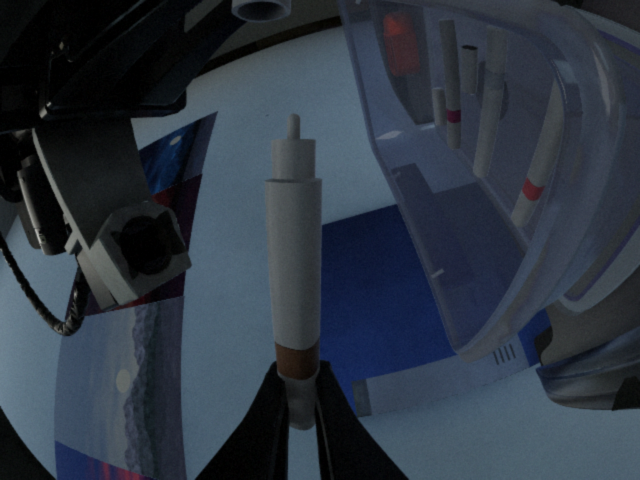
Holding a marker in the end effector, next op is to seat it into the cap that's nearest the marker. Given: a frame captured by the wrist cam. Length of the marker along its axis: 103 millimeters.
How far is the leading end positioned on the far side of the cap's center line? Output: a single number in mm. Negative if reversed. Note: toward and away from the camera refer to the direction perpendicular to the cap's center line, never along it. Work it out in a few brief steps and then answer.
Leading end at [294, 113], cap at [261, 11]
Gap along the axis ≈ 25.7 mm
Pushed straight in, it lands at [295, 13]
Its miss has a component of 2.4 px further from the camera
Scale that way ≈ 1.7 px/mm
Offset = 2.4 / 1.7 = 1.4 mm
Final answer: 1.4
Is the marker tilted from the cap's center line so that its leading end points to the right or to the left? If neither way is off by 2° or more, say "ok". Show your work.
Leading end at [294, 113]
50 mm back along its center line: [296, 306]
If it were straight, that would be at [297, 303]
The difference has a component of 1.6 px to the left
At about 3.58 px/mm, that's 1.6 / 3.58 = 0.4 mm
Its tail end leans asin(0.4 / 50) = 0° that way
Final answer: ok
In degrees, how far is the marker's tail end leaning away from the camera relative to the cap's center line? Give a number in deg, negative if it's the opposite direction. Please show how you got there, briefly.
If it were straight, the marker would be seen about 84° from end-on
It's seen about 83° from end-on
Its tail end leans 84 - 83 = 1° nearer to the camera, so its leading end points further from the camera
Final answer: -1
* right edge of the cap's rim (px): [285, 11]
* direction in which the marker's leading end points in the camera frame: [0.01, -0.95, -0.32]
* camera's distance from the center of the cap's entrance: 7.3 cm
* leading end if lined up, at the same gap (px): [258, 113]
